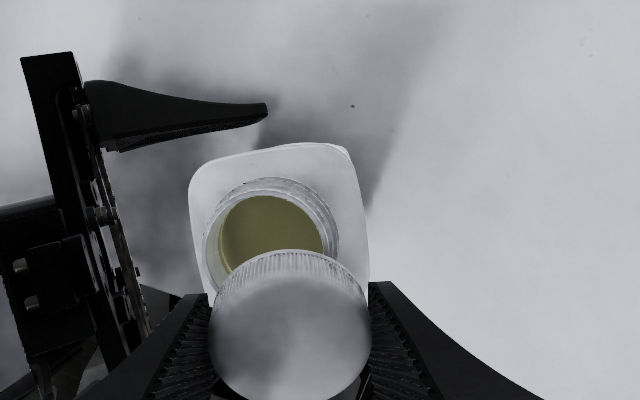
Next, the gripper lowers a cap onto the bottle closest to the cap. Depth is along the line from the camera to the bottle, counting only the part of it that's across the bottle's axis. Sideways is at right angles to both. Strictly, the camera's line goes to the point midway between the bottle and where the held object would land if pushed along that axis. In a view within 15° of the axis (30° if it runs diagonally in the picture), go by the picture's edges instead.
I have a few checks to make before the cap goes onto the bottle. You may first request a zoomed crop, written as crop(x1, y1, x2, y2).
crop(160, 100, 460, 400)
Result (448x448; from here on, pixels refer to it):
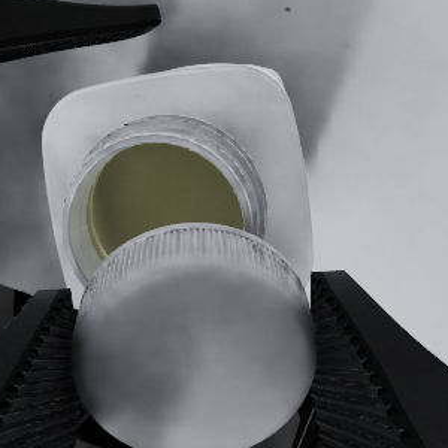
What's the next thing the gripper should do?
Tilt the cap's back end 13° left and 10° towards the camera, pivoting on its leading end. Move the cap 14 mm left and 9 mm towards the camera. Then slide it straight on.
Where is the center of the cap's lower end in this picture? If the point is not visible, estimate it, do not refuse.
(195, 325)
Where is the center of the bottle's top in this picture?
(156, 230)
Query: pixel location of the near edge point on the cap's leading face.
(248, 232)
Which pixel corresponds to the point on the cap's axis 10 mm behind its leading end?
(195, 362)
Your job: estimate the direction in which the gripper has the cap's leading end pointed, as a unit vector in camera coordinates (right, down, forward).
[-0.07, -0.36, 0.93]
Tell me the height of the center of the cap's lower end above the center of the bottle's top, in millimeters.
9
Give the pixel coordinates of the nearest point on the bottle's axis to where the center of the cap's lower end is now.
(147, 242)
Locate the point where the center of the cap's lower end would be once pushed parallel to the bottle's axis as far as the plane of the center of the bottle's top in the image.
(200, 308)
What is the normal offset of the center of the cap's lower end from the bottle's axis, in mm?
17
